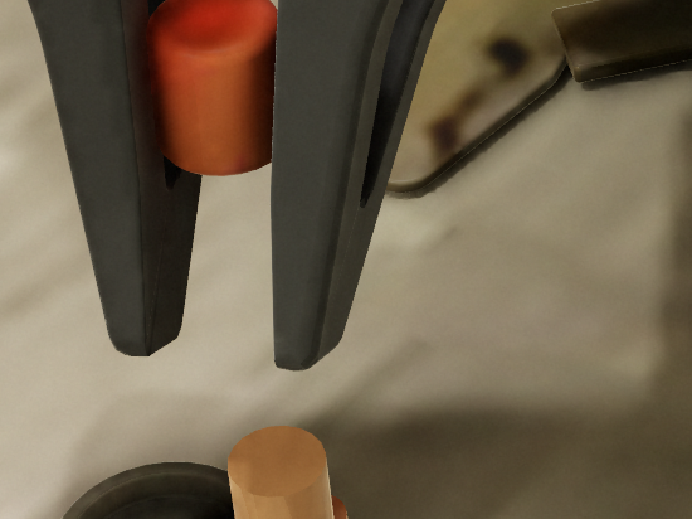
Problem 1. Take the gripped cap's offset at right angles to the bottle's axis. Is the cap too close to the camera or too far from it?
Too far

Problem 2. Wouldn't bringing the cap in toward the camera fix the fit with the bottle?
Yes

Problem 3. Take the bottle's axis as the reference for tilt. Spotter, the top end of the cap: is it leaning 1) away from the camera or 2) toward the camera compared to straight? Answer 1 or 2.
1

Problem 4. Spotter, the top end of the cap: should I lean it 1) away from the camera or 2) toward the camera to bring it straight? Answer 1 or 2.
2

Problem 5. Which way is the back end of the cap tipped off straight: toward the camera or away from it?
The back end is tipped away from the camera.
